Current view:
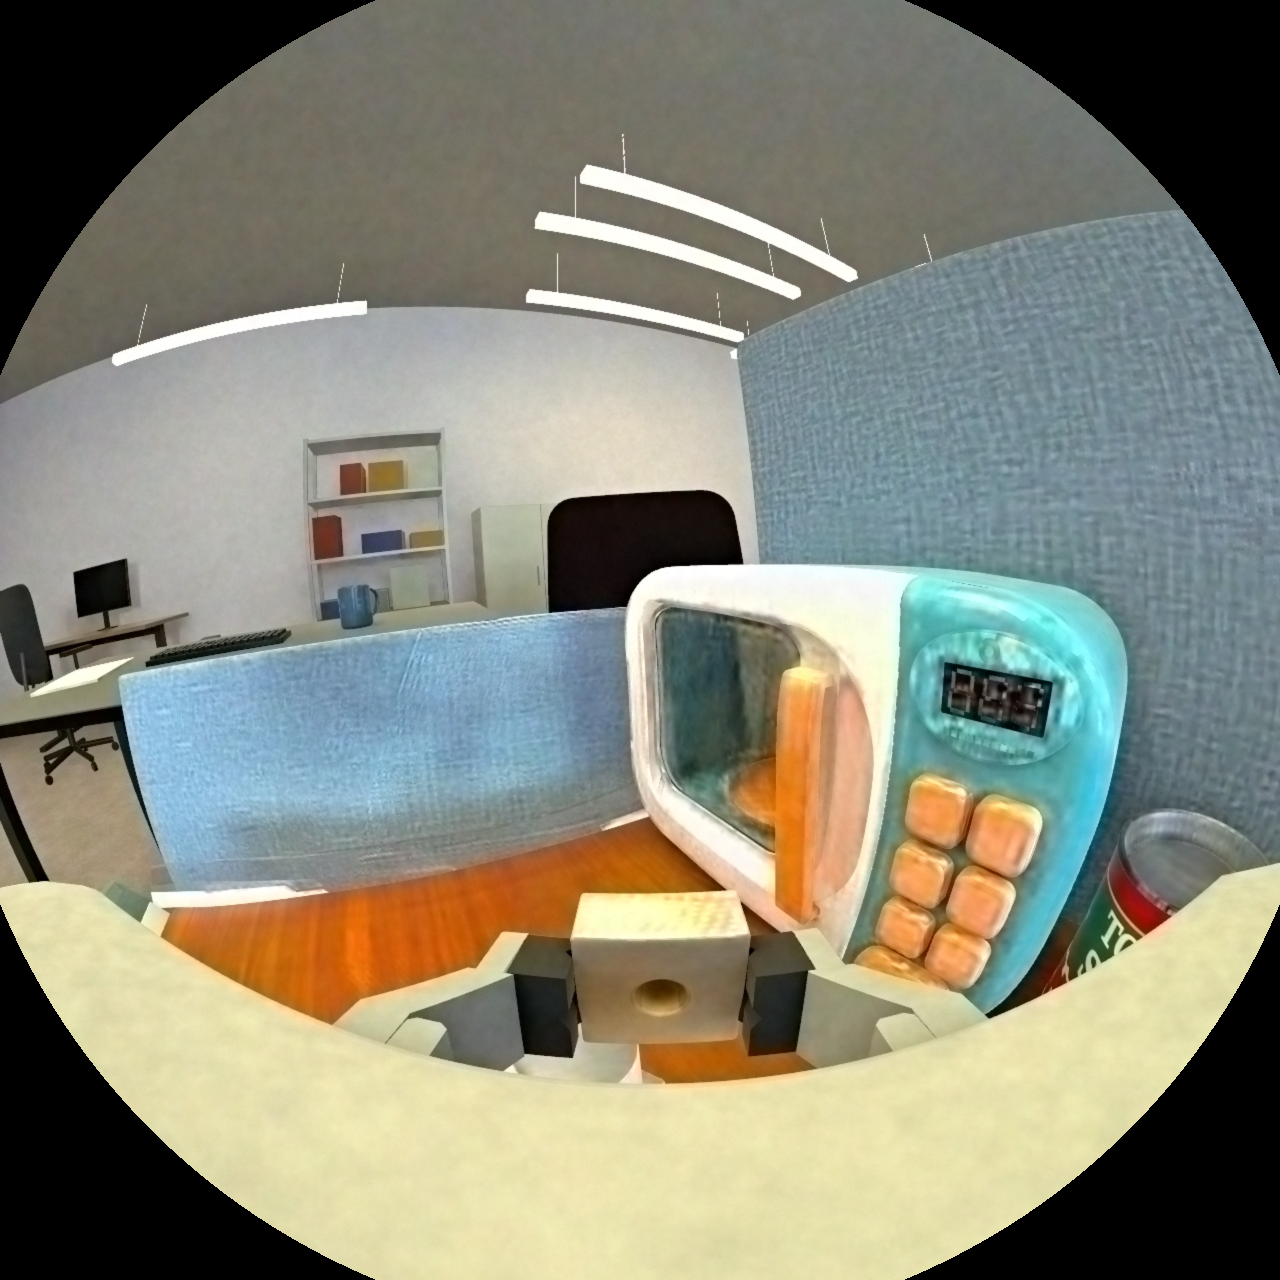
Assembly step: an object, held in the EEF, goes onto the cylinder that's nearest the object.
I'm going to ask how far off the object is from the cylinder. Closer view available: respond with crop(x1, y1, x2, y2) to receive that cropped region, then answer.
crop(370, 720, 840, 1190)
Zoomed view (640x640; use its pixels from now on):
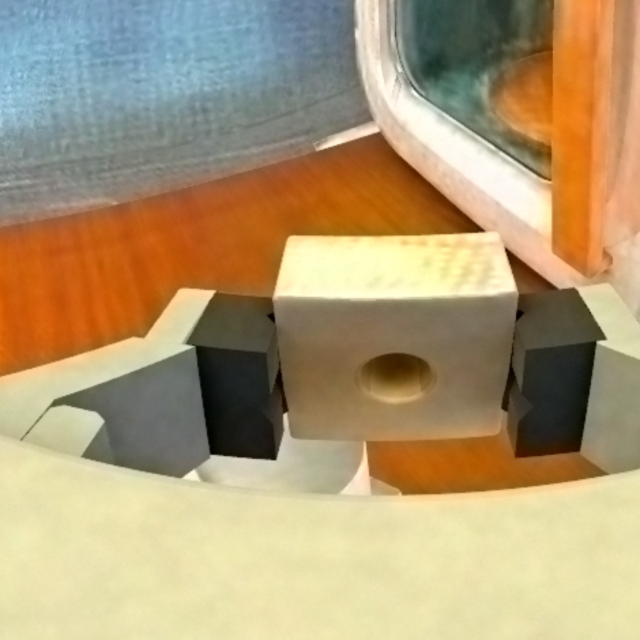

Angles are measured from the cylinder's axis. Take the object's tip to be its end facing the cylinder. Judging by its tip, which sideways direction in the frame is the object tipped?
Left

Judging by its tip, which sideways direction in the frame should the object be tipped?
Right

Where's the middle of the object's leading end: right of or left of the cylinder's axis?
Right

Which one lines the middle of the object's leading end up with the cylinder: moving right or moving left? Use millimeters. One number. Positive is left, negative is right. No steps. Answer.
19.0

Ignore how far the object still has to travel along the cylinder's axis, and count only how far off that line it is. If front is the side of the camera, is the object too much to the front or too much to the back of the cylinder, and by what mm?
Too much to the front, 4.2 mm.

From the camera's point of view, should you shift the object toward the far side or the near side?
The far side

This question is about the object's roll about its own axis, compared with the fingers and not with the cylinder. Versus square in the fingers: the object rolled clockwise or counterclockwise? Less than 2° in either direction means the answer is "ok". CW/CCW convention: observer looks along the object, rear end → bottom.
ok

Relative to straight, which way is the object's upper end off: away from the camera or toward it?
Its upper end is off away from the camera.

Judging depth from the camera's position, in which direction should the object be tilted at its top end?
Toward the camera's position

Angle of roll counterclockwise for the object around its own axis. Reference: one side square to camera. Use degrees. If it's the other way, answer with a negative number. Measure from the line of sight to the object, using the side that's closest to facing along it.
1
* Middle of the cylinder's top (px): [277, 443]
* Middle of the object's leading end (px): [394, 407]
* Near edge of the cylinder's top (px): [284, 516]
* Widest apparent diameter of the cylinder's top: 176 px
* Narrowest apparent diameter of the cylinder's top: 135 px
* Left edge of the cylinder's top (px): [189, 448]
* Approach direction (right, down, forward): [0.05, 0.98, 0.20]
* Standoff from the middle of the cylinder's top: 13.8 mm
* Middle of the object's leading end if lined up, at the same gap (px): [264, 402]
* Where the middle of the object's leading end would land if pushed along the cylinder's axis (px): [396, 449]
